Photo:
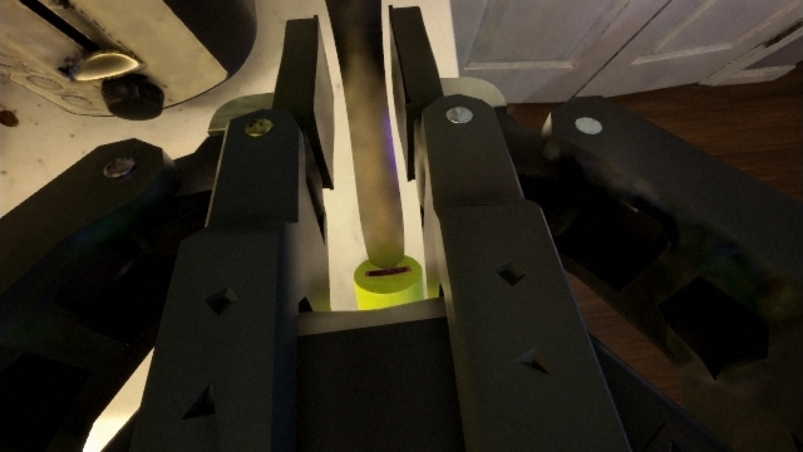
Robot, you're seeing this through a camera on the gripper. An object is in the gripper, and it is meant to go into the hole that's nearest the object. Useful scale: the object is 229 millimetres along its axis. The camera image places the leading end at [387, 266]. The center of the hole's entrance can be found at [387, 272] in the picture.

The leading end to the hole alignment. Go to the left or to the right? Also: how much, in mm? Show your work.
Leading end at [387, 266], hole at [387, 272]
Gap along the axis ≈ 4.3 mm
Pushed straight in, it lands at [388, 274]
Its miss has a component of 0.3 px to the right
Scale that way ≈ 2.05 px/mm
Offset = 0.3 / 2.05 = 0.1 mm
Answer: Left, 0.1 mm
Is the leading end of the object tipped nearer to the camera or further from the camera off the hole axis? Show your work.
If it were straight, the object would be seen about 56° from end-on
It's seen about 30° from end-on
Its back end leans 56 - 30 = 26° nearer to the camera, so its leading end points further from the camera
Answer: Further
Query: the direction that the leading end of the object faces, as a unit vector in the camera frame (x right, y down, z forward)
[0.04, 0.60, 0.80]
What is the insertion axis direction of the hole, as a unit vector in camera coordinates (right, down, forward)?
[0.07, 0.88, 0.47]
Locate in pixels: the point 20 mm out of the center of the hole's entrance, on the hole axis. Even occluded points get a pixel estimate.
[384, 236]
